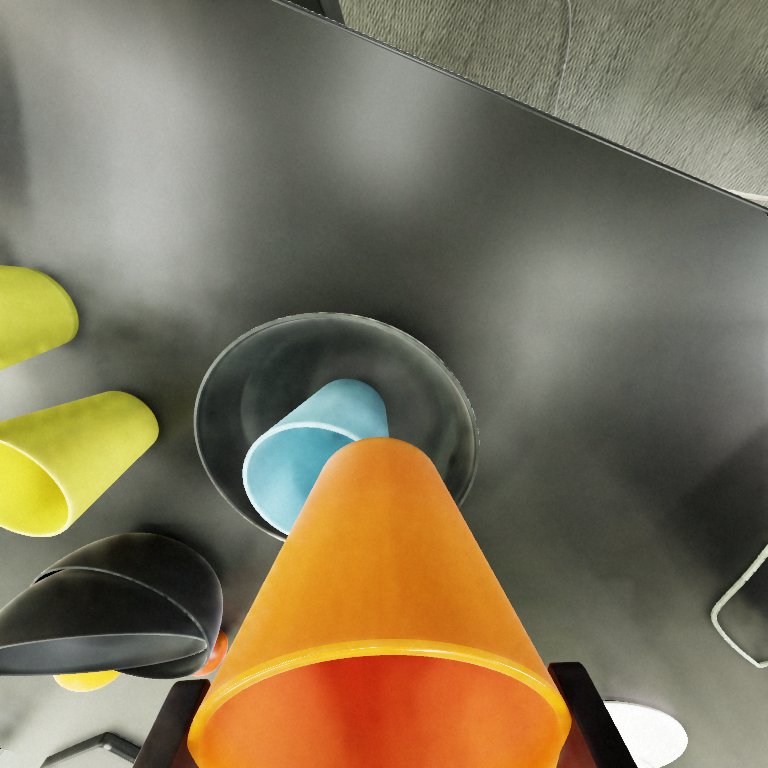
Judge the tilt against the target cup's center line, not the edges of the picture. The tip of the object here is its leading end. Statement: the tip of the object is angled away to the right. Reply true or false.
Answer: false
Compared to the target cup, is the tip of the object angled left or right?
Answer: Left.
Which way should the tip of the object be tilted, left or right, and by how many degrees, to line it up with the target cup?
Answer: Right, 6 degrees
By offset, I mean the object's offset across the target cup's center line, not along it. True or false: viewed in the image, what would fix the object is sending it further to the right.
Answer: False
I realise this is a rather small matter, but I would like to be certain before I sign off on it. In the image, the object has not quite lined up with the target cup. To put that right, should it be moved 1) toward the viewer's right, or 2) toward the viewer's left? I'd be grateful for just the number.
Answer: 2
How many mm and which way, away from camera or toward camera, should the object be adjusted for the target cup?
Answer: 18.6 mm away from the camera.
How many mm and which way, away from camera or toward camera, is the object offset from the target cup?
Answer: 18.6 mm toward the camera.
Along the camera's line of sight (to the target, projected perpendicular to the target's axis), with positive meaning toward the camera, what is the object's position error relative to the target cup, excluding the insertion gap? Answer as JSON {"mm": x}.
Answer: {"mm": 18.6}
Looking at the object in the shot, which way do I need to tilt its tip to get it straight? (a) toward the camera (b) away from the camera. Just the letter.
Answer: a
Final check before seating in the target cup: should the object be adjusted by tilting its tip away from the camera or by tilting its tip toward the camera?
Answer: It should be adjusted by tilting its tip 3° toward the camera.
